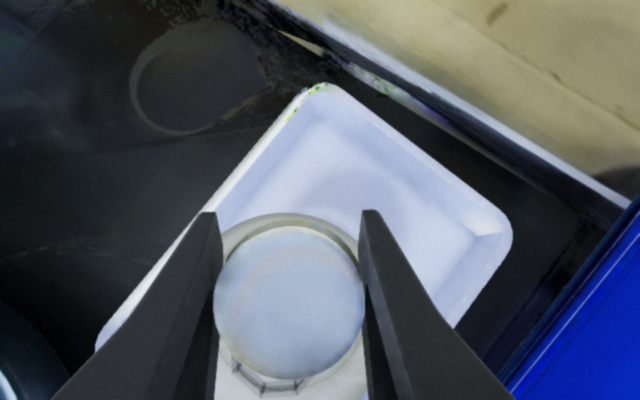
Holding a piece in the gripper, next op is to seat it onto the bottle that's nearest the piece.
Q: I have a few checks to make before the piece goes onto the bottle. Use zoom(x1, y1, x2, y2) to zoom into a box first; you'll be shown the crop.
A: zoom(130, 80, 450, 400)
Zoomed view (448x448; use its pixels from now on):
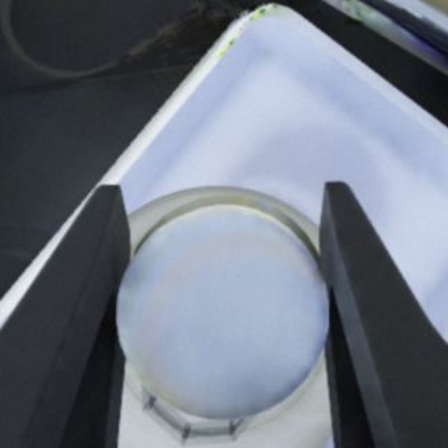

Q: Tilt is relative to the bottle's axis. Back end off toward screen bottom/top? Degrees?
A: Toward screen bottom, 6°

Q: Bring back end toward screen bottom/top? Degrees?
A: Toward screen top, 6°

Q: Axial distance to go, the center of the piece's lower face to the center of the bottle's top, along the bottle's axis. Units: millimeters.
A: Hard to tell when looking along the axis: probably 18 to 34 mm. A look from the side would settle it.

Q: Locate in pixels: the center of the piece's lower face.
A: (226, 296)

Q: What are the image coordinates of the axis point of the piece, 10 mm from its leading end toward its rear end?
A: (224, 305)

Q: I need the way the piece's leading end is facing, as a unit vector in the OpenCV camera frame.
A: [-0.02, 0.03, 1.00]

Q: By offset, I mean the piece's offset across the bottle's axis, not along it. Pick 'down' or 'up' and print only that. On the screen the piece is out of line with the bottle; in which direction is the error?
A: up

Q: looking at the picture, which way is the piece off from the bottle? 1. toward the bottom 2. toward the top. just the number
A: 2

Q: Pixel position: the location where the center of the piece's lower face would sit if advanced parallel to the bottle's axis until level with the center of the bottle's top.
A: (227, 291)
